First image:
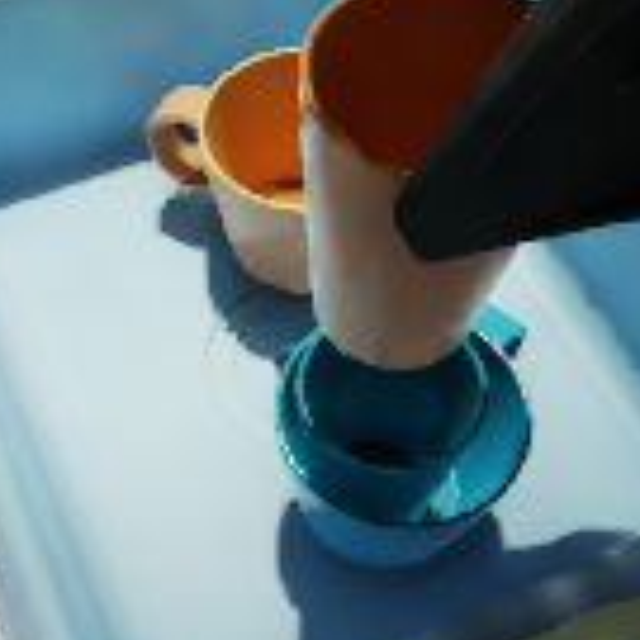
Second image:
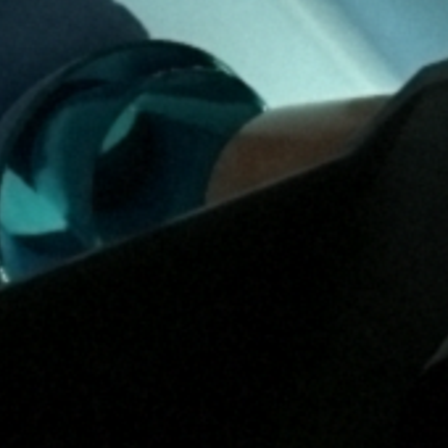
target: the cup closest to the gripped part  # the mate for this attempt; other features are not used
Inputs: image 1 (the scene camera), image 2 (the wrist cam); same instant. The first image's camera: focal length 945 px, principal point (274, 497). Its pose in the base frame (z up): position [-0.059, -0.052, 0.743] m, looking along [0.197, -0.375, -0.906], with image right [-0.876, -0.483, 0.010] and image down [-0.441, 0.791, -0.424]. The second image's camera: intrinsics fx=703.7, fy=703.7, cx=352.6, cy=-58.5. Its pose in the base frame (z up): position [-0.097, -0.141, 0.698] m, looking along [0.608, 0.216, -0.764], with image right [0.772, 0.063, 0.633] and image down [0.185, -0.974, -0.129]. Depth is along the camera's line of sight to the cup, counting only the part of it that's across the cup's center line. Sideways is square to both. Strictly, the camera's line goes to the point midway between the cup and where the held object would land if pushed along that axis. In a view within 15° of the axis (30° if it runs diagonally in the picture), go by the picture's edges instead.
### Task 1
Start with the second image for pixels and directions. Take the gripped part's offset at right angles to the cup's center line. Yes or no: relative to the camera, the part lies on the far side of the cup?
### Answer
Yes
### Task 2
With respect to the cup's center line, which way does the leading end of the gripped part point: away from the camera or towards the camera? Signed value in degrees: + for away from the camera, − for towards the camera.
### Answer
1
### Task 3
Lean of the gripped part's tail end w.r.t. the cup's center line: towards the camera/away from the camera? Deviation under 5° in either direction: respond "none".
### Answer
none
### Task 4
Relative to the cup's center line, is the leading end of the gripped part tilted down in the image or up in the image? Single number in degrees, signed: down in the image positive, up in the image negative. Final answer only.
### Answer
-1
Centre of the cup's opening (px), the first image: (392, 385)
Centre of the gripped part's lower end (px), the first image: (393, 303)
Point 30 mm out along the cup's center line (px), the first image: (412, 298)
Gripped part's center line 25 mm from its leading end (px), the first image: (414, 210)
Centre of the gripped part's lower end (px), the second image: (286, 199)
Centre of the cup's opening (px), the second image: (194, 177)
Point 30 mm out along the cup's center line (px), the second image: (283, 202)
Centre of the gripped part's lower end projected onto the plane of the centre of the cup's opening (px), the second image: (210, 179)
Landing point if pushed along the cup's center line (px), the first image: (378, 377)
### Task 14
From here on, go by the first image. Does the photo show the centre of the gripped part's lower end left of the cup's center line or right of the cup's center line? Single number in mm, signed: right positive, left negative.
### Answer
-3.3
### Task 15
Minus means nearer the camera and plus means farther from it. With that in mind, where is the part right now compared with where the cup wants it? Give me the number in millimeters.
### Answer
+1.3 mm
